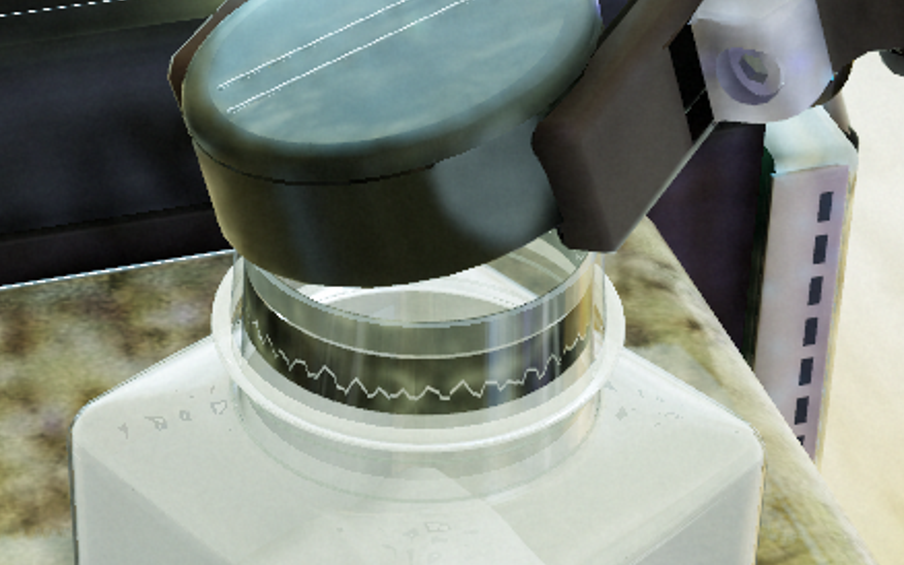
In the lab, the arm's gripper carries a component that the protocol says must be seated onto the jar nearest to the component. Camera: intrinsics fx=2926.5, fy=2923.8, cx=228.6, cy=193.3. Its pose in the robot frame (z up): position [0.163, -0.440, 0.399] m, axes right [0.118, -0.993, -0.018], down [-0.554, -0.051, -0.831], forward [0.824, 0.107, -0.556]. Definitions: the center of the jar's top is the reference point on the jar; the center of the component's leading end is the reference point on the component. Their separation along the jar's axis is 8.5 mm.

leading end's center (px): (419, 164)
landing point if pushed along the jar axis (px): (418, 218)
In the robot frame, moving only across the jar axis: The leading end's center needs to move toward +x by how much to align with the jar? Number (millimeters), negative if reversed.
-0.1
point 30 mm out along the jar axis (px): (424, 24)
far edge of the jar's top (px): (421, 120)
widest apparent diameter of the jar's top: 369 px
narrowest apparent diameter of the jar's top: 207 px
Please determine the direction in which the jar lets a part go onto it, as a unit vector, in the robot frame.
[0.00, 0.00, -1.00]
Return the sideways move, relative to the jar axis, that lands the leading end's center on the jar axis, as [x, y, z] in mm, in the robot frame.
[-0.1, -0.2, 0.0]
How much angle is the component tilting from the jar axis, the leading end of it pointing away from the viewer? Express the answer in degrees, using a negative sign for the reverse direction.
0
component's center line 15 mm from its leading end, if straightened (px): (421, 67)
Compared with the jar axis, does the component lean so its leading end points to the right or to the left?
right
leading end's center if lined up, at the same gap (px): (420, 165)
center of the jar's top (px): (419, 219)
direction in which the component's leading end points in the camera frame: [0.26, 0.81, 0.52]
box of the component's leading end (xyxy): [217, 51, 625, 290]
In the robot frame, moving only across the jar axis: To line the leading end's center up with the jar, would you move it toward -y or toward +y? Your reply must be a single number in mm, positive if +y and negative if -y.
-0.2
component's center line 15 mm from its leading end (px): (393, 69)
